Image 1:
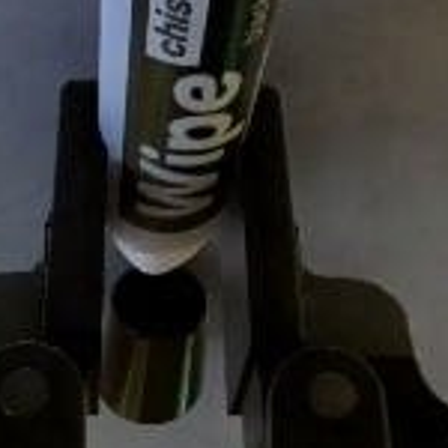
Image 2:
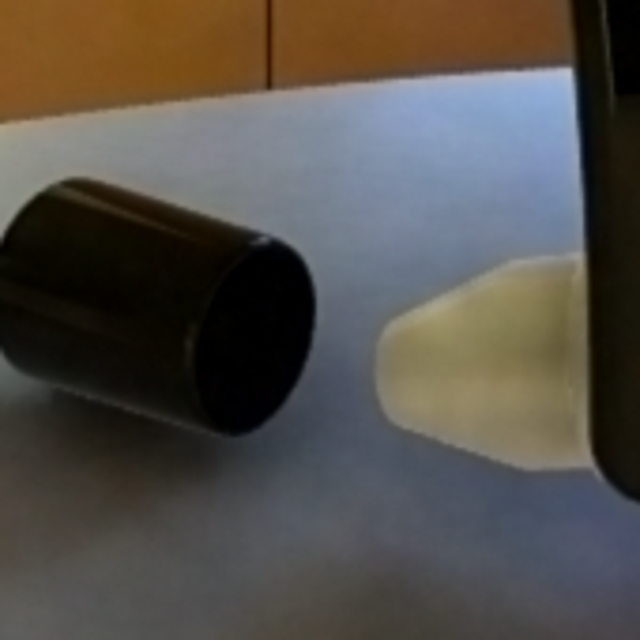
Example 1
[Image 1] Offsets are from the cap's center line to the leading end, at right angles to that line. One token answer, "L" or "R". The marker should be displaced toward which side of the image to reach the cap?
R
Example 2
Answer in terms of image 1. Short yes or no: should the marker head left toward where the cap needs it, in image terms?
No
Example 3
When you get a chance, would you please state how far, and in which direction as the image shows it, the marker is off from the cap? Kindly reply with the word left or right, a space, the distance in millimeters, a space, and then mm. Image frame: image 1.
left 1.8 mm
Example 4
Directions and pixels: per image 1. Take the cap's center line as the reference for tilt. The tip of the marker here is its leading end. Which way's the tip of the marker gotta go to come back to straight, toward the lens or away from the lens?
Toward
